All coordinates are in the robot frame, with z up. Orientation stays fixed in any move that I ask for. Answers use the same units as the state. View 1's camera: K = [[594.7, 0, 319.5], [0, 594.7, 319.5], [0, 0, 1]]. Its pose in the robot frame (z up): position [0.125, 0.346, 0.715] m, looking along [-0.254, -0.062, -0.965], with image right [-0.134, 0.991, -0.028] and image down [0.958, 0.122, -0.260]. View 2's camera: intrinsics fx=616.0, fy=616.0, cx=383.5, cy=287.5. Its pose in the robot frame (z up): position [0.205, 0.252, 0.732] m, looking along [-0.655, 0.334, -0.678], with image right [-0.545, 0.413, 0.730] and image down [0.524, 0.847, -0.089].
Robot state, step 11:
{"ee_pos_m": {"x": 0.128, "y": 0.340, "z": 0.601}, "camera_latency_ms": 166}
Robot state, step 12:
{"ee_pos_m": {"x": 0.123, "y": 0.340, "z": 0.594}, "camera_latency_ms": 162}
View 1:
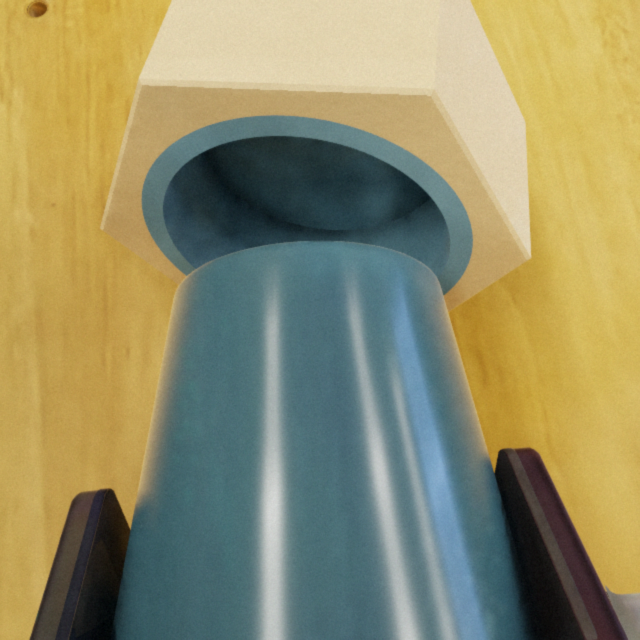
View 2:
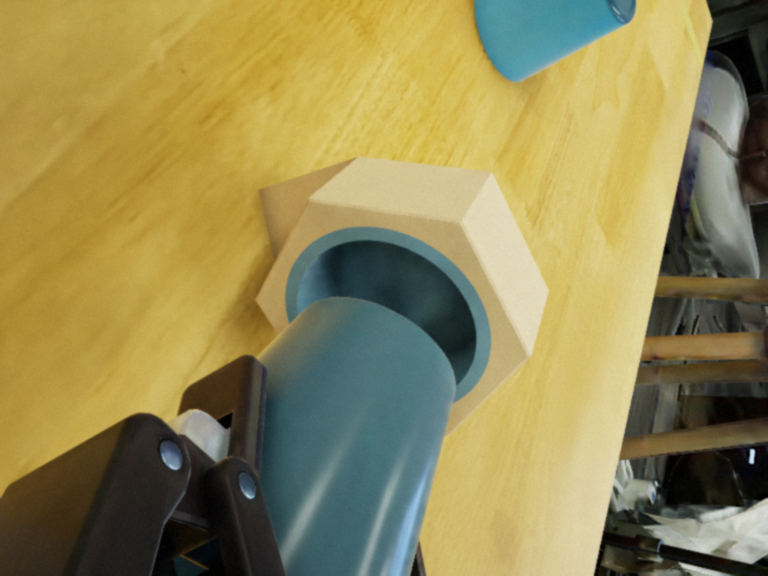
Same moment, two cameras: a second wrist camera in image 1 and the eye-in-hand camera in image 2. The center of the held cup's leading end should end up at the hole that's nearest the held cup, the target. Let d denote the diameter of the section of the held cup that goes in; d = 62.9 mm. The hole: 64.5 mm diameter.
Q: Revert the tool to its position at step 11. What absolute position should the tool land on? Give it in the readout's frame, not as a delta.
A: {"x": 0.128, "y": 0.340, "z": 0.601}
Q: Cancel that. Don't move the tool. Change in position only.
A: {"x": 0.000, "y": 0.000, "z": 0.000}
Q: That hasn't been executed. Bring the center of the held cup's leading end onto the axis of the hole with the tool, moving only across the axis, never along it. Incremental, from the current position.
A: {"x": 0.001, "y": -0.003, "z": -0.002}
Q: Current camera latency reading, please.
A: 162 ms
